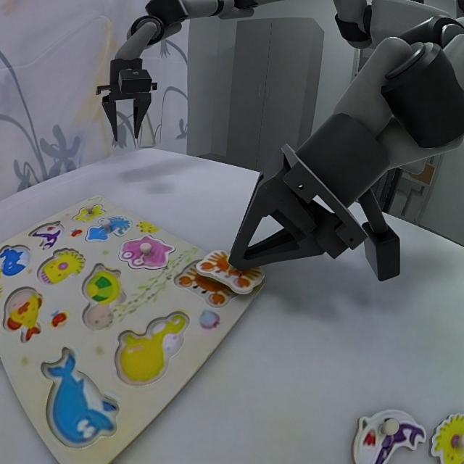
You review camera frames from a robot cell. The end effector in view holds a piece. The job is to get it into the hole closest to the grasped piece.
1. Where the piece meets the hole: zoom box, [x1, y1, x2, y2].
[160, 210, 340, 390]
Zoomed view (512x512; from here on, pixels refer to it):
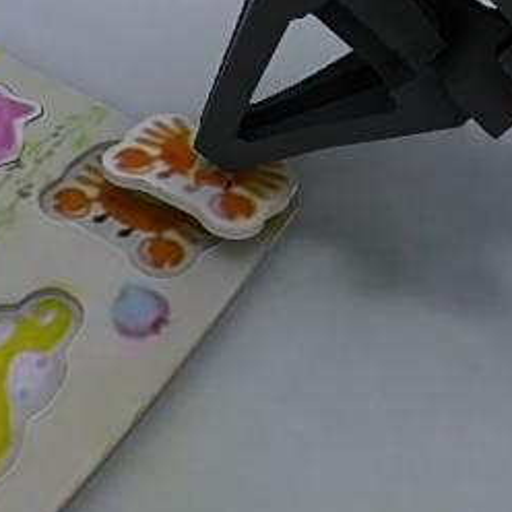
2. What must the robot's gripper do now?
Tilt the piece's top 2° to the left and 5° nearer to the camera, pivoting on its leading end. Move the piece 19.3 mm to the left and 7.6 mm nearer to the camera. Then guide it straight in.
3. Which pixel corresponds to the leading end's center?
(200, 174)
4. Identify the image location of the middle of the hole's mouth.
(137, 203)
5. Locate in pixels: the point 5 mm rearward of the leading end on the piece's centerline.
(202, 162)
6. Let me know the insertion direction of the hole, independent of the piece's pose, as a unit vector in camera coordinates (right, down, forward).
[-0.08, 0.84, 0.54]
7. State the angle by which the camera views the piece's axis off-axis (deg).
53
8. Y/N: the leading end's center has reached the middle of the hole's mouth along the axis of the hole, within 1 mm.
no
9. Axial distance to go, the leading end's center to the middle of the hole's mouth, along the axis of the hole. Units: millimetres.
7.2 mm
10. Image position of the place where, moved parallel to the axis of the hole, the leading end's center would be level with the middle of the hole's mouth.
(198, 190)
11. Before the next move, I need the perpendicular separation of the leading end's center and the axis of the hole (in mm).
20.7
